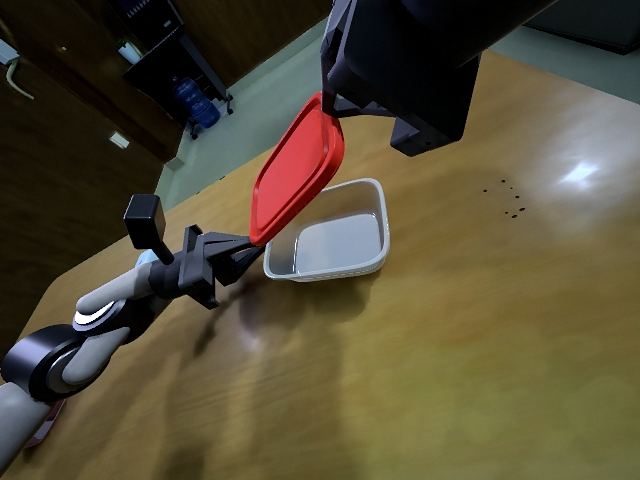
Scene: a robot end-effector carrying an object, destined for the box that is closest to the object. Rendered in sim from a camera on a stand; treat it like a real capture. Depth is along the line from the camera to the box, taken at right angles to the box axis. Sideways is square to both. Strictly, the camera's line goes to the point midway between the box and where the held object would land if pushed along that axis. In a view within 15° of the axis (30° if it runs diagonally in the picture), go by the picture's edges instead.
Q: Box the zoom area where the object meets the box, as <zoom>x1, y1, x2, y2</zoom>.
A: <zoom>150, 60, 470, 380</zoom>
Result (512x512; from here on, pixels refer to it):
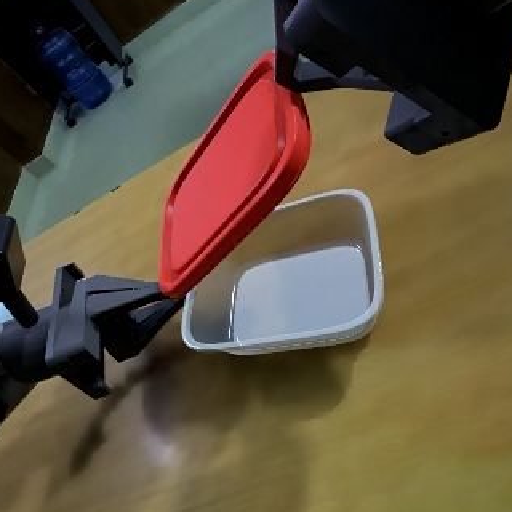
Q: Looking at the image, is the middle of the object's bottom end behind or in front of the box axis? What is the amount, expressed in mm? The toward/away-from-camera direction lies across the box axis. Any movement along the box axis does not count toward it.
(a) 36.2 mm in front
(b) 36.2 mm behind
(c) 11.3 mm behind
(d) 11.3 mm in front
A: b
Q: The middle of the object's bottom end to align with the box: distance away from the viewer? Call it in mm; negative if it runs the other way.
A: -36.2
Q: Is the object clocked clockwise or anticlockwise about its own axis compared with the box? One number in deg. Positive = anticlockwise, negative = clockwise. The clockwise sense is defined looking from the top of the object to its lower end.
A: 9
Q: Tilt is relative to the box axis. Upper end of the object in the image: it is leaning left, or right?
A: left
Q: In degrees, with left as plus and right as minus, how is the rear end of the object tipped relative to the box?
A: +24°
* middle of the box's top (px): [271, 266]
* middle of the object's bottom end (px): [221, 186]
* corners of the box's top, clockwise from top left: [198, 228], [369, 178], [389, 327], [173, 355]
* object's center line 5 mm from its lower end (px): [215, 183]
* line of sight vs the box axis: 42°
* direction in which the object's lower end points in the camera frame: [0.77, 0.27, 0.58]
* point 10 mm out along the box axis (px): [265, 259]
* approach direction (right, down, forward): [0.42, 0.48, 0.77]
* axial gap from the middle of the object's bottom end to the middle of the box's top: 53.4 mm
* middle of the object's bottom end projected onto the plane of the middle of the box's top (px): [257, 234]
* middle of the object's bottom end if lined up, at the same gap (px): [234, 220]
